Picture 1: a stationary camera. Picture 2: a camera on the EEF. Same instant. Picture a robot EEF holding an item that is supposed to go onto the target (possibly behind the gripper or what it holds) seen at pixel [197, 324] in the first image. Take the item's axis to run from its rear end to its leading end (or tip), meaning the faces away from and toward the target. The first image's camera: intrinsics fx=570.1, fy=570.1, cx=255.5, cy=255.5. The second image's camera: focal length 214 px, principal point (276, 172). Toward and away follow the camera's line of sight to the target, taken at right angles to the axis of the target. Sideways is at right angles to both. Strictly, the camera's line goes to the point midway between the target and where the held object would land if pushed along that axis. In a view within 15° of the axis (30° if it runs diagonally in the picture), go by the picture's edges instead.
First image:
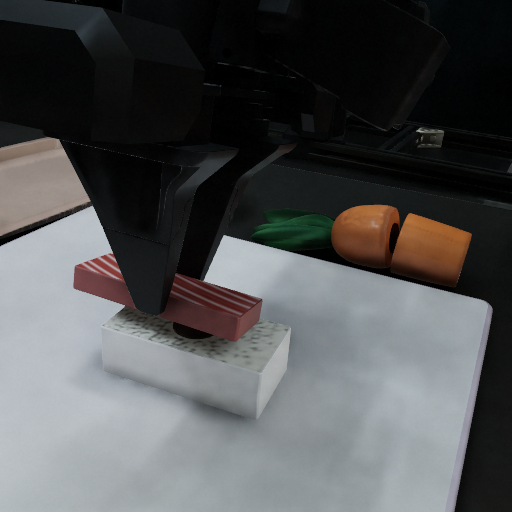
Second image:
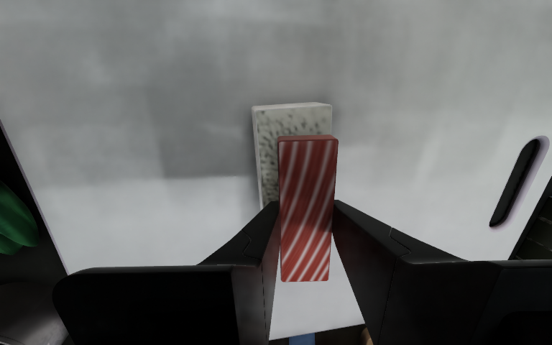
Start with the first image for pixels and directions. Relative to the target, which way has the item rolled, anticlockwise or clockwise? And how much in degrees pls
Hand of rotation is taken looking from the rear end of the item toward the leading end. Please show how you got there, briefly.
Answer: Across its leading end, its midline runs from (90, 282) to (248, 333)
Matched to the target, that would run from (88, 282) to (249, 332)
So it's rolled about 1° clockwise
=> Clockwise, 1°

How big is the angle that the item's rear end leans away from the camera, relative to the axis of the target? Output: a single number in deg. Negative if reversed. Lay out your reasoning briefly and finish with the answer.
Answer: If it were straight, the item would be seen about 59° from end-on
It's seen about 67° from end-on
Its rear end leans 67 - 59 = 8° further from the camera, so its leading end points nearer to the camera
=> 8

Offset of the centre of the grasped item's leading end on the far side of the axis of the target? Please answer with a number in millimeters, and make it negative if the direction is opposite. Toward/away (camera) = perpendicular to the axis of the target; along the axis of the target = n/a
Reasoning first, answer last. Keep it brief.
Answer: The first image: leading end at (165, 306), target at (197, 324)
The second image: leading end at (303, 208), target at (296, 179)
Let g be the gap along the axis, d the offset away from the first image's camera, and s the offset to the right in the first image
s ≈ -13.4 mm
In the first image it looks 7.2 mm out along the axis: 0.84 g + 0.54 d + 0.02 s = 7.2
In the second image it looks -5.2 mm across the axis (right is positive): -1.0 d + 0.03 s = -5.2
Solving: g = 5.8 mm, d = 4.8 mm
=> 4.8

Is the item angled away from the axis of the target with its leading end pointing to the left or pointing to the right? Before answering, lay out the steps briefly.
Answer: Leading end at (165, 306)
10 mm back along its center line: (168, 284)
If it were straight, that would be at (165, 285)
The difference has a component of 2.7 px to the right
At about 2.48 px/mm, that's 2.7 / 2.48 = 1.1 mm
Its rear end leans asin(1.1 / 10) = 6° that way, so its leading end points to the left
=> Left
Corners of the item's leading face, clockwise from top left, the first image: (71, 290), (107, 275), (259, 323), (235, 345)
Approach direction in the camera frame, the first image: [-0.07, 0.90, 0.43]
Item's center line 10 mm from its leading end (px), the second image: (306, 218)
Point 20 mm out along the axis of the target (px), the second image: (308, 197)
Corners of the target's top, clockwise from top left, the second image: (254, 109), (333, 104), (327, 231), (265, 240)
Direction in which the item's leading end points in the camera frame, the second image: [0.00, -0.34, 0.94]
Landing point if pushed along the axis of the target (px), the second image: (300, 202)
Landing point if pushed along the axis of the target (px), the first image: (165, 318)
